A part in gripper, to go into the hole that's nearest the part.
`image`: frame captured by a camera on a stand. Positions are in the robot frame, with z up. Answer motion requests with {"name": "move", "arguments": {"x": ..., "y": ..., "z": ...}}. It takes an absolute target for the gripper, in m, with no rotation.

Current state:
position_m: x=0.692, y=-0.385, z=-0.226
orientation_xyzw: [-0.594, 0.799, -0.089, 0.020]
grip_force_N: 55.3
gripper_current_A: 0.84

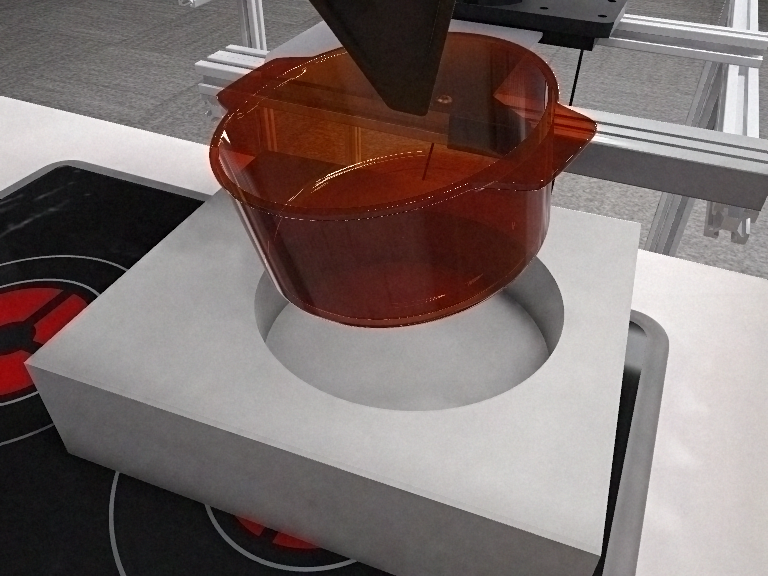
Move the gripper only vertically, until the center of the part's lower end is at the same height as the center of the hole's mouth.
{"name": "move", "arguments": {"x": 0.692, "y": -0.385, "z": -0.234}}
